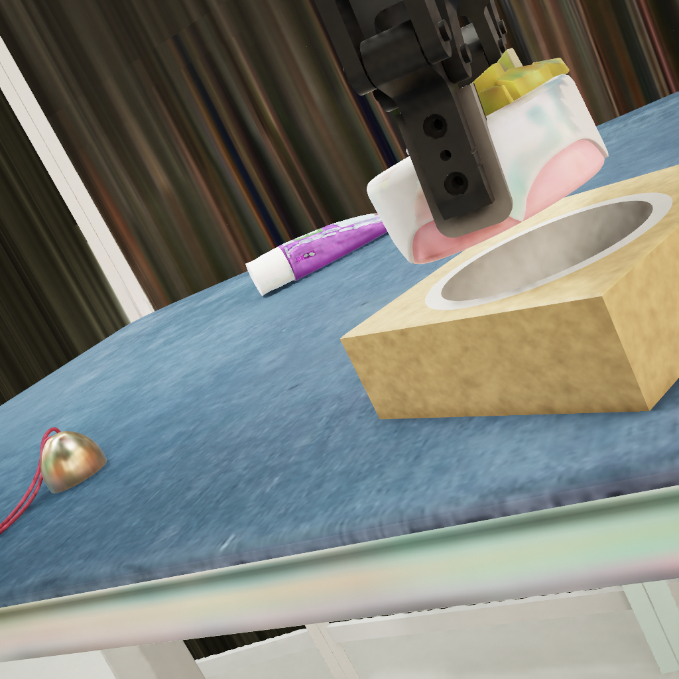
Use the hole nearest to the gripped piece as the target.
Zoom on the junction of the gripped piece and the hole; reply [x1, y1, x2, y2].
[299, 70, 679, 450]
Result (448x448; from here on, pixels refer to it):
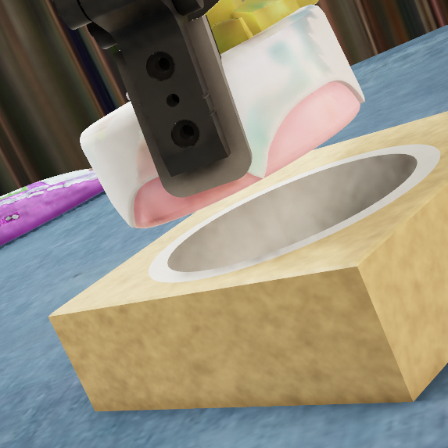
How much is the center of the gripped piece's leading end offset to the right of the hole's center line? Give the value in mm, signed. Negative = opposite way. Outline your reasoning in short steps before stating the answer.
Bottom at (243, 169), hole at (286, 211)
Gap along the axis ≈ 16.6 mm
Pushed straight in, it lands at (267, 224)
Its miss has a component of 23.0 px to the left
Scale that way ≈ 3.74 px/mm
Offset = 23.0 / 3.74 = 6.1 mm
Final answer: -6.1
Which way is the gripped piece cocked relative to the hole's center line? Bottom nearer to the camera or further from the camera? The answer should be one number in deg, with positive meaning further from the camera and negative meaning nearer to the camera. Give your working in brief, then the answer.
Bottom at (243, 169)
10 mm back along its center line: (226, 136)
If it were straight, that would be at (228, 135)
The difference has a component of 0.2 px further from the camera
At about 0.49 px/mm, that's 0.2 / 0.49 = 0.4 mm
Its top leans asin(0.4 / 10) = 2° that way, so its bottom points nearer to the camera
Final answer: -2
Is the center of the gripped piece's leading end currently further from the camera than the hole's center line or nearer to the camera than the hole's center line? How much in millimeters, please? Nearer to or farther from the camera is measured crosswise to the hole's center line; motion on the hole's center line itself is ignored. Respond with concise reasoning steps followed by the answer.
Bottom at (243, 169), hole at (286, 211)
Gap along the axis ≈ 16.6 mm
Pushed straight in, it lands at (267, 224)
Its miss has a component of 4.3 px nearer to the camera
Scale that way ≈ 0.81 px/mm
Offset = 4.3 / 0.81 = 5.3 mm
Final answer: Nearer, 5.3 mm
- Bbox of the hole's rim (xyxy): [167, 153, 417, 272]
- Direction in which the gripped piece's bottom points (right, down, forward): [0.49, 0.86, 0.17]
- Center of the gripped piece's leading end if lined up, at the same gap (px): (263, 156)
